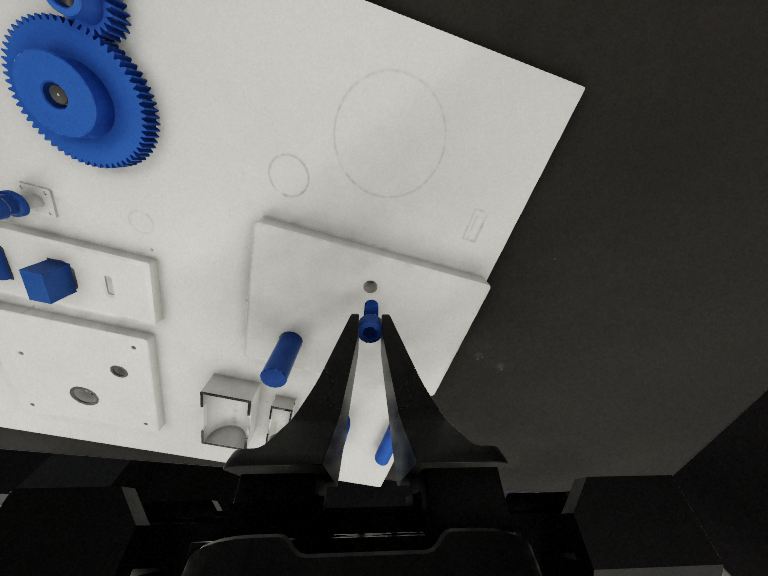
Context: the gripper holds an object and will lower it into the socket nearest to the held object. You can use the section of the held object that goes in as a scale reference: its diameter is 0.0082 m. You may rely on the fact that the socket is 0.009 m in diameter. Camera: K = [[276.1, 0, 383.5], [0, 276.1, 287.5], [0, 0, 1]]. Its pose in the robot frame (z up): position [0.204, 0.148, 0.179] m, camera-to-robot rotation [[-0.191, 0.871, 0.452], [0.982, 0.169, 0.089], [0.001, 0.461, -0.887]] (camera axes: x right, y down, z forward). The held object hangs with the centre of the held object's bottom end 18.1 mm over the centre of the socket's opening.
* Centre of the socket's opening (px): [370, 287]
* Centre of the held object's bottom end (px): [371, 305]
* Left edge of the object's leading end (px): [364, 304]
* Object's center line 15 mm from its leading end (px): [370, 318]
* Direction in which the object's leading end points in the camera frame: [-0.01, -0.43, 0.90]
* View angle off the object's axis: 29.0°
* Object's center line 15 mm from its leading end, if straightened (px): [370, 319]
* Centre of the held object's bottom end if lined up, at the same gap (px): [369, 301]

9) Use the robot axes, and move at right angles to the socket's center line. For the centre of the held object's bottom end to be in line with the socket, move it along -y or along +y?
-y

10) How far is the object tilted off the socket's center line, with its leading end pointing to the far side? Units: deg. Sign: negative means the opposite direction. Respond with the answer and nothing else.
2.1

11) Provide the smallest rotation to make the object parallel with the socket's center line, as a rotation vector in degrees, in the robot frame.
[0, 2, 0]

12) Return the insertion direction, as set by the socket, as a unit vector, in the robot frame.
[0.00, 0.00, -1.00]

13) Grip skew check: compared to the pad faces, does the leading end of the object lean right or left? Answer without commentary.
Right

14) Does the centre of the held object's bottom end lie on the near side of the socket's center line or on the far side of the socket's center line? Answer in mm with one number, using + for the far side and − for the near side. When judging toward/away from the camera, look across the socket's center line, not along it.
3

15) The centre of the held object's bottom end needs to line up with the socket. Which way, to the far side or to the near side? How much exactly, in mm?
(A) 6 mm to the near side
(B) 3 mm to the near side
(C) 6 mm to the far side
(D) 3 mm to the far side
B

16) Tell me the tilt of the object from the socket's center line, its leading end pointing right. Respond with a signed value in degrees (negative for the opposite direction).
-0.5
